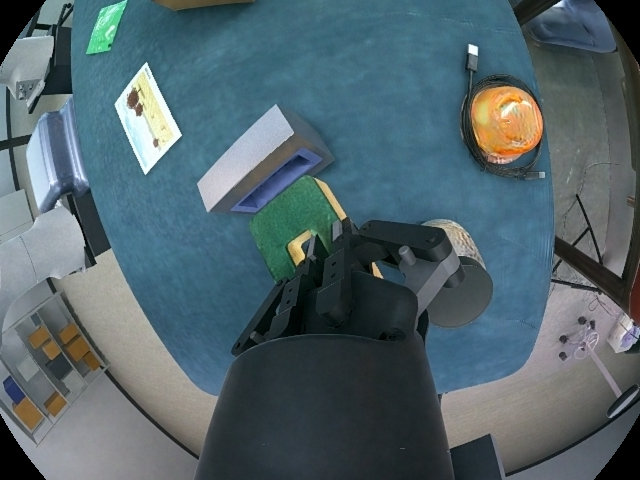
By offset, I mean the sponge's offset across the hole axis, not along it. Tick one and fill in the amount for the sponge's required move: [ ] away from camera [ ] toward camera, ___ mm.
Away from camera, 5.5 mm
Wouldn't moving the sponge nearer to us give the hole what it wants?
No
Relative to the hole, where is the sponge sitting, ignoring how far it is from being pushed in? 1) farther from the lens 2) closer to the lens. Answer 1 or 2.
2
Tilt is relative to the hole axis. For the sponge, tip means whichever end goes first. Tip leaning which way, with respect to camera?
Away from the camera.
